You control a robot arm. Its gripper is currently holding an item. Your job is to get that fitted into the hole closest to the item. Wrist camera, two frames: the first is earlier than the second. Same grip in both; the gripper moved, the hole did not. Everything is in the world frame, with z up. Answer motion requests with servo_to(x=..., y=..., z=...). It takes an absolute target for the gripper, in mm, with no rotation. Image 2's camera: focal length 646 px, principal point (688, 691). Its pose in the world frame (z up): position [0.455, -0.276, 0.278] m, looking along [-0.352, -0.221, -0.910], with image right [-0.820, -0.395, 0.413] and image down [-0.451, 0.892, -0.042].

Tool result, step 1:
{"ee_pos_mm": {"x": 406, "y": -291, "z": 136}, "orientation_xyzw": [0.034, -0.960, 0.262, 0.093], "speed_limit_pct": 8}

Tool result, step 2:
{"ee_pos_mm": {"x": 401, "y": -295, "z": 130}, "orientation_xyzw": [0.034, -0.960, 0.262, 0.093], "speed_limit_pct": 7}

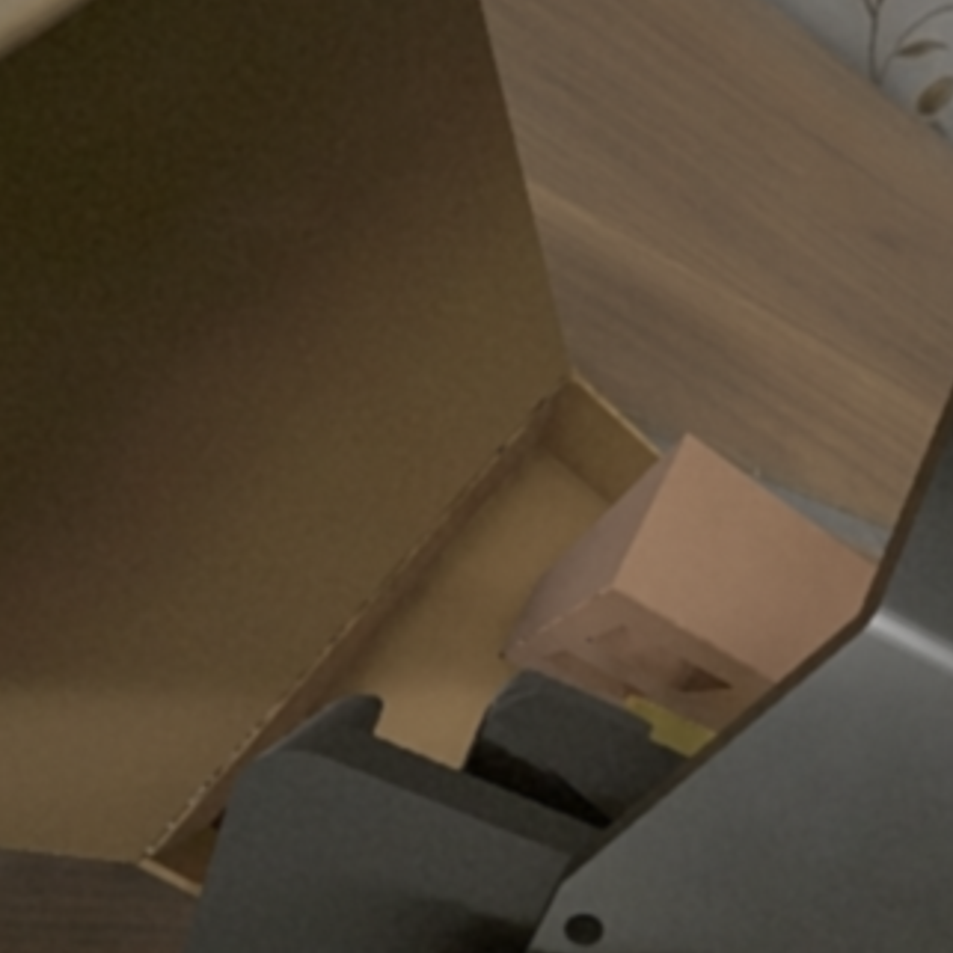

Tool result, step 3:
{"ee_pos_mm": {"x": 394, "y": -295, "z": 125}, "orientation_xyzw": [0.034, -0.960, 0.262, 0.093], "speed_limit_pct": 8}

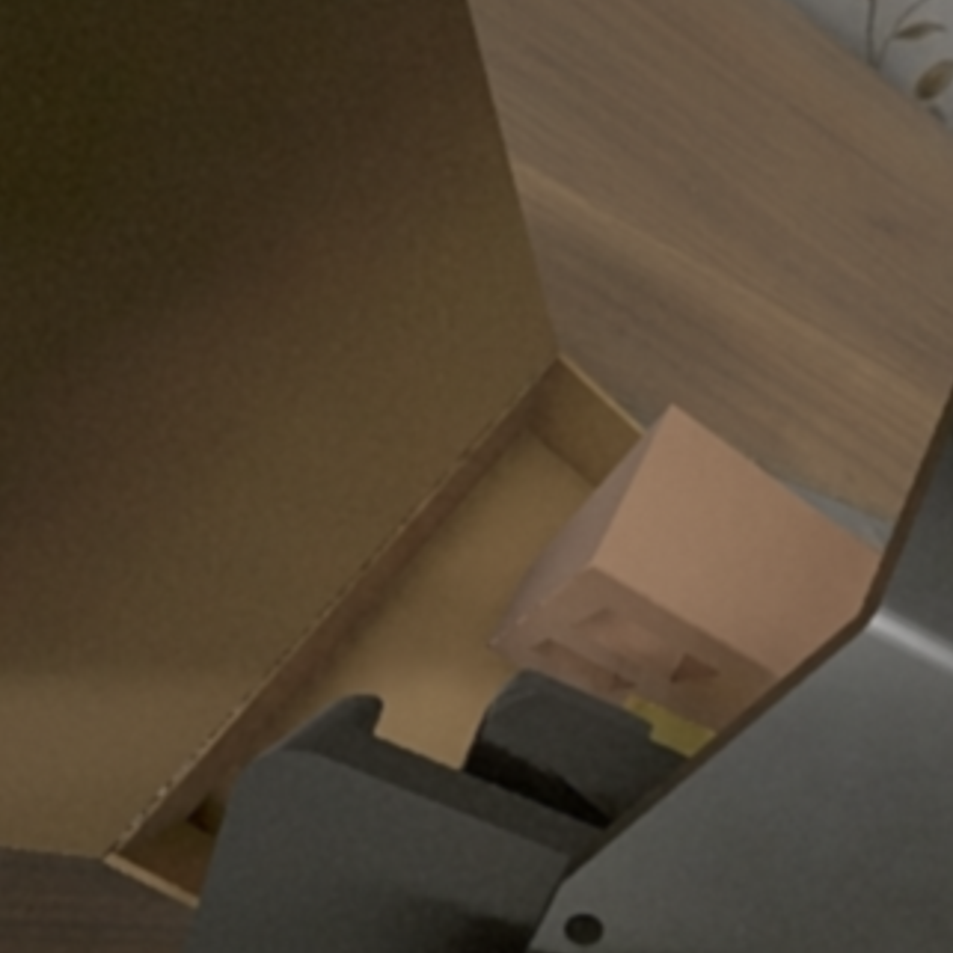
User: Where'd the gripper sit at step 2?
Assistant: {"x": 401, "y": -295, "z": 130}
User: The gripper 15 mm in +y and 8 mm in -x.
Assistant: servo_to(x=386, y=-280, z=125)
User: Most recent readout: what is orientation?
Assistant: [0.034, -0.960, 0.262, 0.093]
